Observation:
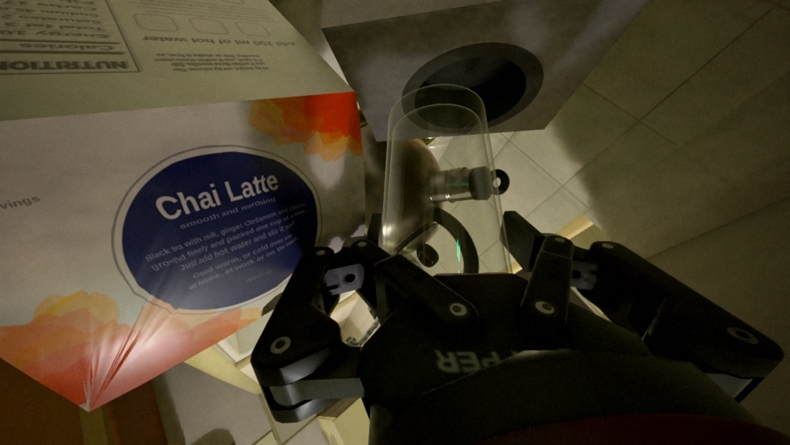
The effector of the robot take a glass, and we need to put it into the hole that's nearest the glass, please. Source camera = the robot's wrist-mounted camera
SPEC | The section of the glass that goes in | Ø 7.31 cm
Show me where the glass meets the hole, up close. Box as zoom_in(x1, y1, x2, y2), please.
zoom_in(260, 0, 640, 380)
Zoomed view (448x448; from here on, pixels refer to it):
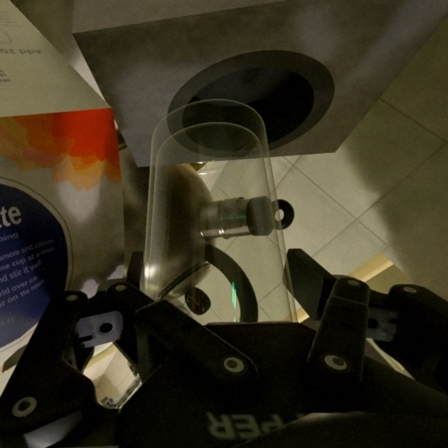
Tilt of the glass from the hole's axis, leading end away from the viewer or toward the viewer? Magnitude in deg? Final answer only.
1 deg away
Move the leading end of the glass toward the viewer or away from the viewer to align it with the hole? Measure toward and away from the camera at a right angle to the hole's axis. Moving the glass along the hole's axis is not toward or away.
Toward
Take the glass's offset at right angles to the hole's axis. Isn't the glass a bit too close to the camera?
No
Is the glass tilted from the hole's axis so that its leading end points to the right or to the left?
Left
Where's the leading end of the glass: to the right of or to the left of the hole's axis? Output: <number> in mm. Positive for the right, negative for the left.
-23
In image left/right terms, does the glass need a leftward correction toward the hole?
No
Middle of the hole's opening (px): x=244, y=118
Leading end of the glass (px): x=206, y=135
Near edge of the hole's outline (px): x=247, y=68
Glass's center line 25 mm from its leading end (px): x=208, y=172
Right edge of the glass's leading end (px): x=261, y=126
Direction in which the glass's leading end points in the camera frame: [-0.02, -0.98, 0.17]
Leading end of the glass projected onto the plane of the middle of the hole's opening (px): x=206, y=125
